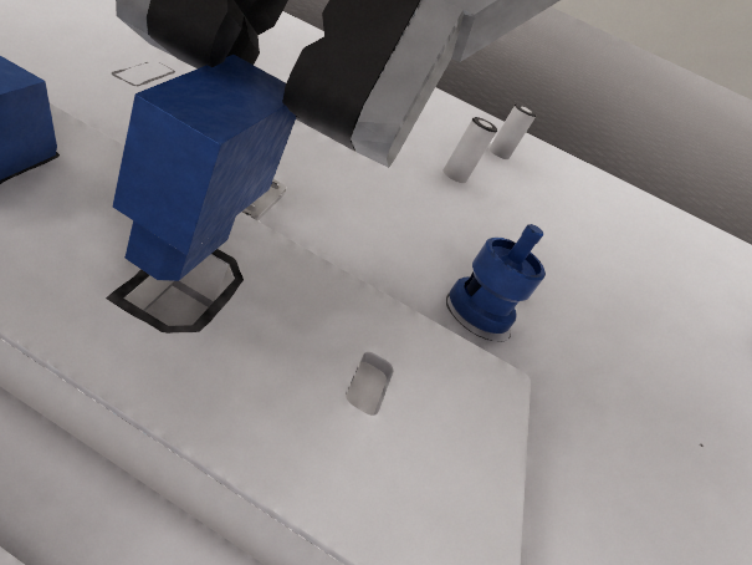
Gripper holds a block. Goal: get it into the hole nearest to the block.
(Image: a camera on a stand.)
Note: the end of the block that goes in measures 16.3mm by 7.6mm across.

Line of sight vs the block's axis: 49.4°
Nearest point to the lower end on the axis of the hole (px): (196, 257)
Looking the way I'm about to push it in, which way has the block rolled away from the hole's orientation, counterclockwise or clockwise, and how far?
Clockwise, 4.0°.
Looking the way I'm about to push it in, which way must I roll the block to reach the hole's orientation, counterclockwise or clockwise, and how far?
Counterclockwise, 4.0°.
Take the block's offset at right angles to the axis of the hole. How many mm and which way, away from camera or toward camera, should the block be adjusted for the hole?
1.5 mm toward the camera.
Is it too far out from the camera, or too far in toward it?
Too far out from the camera, 1.5 mm.
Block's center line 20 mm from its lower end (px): (218, 126)
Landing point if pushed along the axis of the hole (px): (173, 271)
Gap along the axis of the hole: 4.9 mm
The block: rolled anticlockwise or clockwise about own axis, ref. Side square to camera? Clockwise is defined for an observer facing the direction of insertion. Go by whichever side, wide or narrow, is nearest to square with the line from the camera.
Clockwise
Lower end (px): (182, 245)
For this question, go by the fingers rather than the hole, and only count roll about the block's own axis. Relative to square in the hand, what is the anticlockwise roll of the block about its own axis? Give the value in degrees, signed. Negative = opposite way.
-3.2
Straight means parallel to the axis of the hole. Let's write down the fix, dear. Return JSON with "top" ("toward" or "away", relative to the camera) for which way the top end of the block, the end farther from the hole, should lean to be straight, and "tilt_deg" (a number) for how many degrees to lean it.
{"top": "away", "tilt_deg": 3.8}
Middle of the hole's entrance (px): (187, 282)
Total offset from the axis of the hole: 2.8 mm
